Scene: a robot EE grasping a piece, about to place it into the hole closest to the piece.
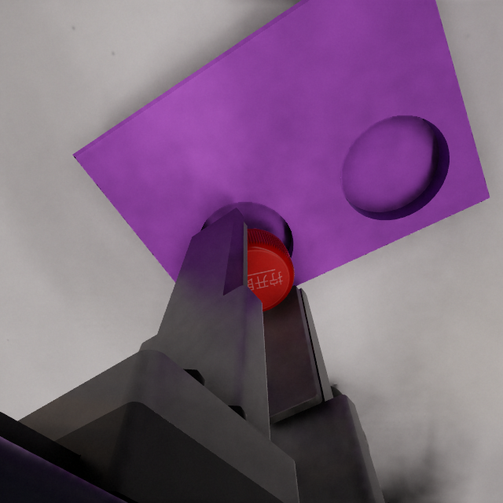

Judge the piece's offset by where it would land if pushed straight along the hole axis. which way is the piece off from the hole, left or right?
right

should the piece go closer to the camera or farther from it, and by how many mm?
closer to the camera, 6.3 mm

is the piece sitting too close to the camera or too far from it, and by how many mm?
too far from the camera, 6.3 mm

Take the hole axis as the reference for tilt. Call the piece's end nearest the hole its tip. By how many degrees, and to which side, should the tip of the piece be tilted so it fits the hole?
7° to the right
